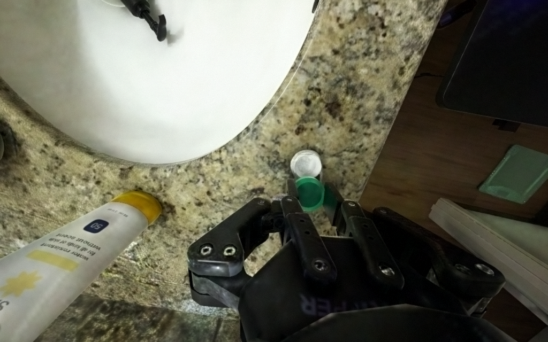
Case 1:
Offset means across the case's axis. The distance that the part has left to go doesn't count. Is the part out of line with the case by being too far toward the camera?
No
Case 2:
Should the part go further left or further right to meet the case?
right
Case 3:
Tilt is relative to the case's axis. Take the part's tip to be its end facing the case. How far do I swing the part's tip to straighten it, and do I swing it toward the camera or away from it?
11.8°, toward the camera
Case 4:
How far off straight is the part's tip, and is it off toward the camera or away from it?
11.8°, away from the camera
